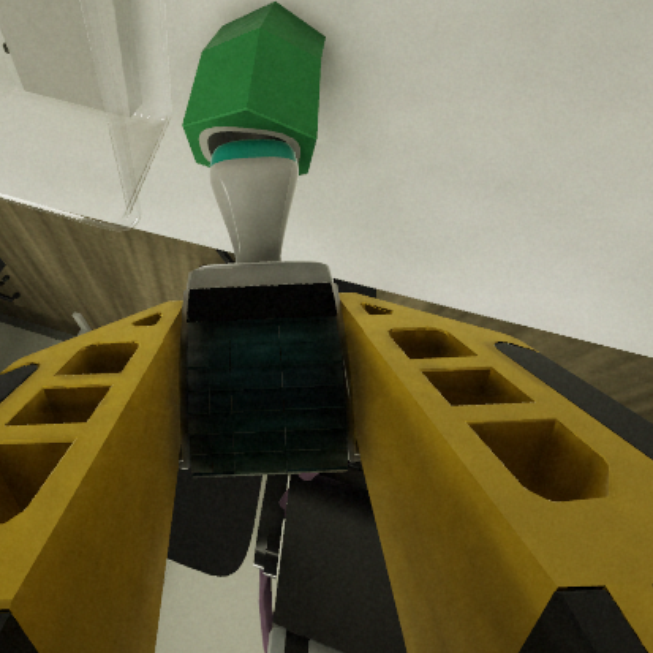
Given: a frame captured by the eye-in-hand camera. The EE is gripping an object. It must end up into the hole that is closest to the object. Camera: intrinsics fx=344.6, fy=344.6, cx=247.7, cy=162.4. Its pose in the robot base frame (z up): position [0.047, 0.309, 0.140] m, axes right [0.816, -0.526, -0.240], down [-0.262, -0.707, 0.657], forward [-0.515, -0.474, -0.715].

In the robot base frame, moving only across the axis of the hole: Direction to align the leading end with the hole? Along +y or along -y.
-y

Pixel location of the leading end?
(252, 151)

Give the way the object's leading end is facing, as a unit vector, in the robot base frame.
[-0.05, 0.42, -0.91]

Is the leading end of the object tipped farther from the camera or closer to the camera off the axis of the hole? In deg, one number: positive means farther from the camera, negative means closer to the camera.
1

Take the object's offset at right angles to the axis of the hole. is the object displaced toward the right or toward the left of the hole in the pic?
toward the right

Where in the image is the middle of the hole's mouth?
(249, 152)

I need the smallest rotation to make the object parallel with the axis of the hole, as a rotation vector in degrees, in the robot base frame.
[-5, -8, -3]

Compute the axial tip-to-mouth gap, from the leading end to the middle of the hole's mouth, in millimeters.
2.2 mm

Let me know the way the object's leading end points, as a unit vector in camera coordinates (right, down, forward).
[-0.04, -0.88, 0.48]

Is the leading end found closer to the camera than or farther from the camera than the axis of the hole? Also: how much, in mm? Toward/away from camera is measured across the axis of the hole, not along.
Closer, 5.3 mm

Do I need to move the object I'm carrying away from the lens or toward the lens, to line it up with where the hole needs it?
I need to move it away from the lens.

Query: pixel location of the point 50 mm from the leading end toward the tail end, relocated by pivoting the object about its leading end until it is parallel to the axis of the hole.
(227, 317)

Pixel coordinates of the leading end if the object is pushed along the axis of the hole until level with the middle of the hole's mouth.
(253, 145)

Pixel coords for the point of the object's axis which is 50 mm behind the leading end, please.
(261, 319)

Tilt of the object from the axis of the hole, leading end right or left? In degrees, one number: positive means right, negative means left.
-10

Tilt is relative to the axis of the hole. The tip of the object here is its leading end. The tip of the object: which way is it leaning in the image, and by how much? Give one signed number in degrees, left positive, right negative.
10°

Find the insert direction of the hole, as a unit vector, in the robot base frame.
[0.10, 0.33, -0.94]

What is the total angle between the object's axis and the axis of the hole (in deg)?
10°
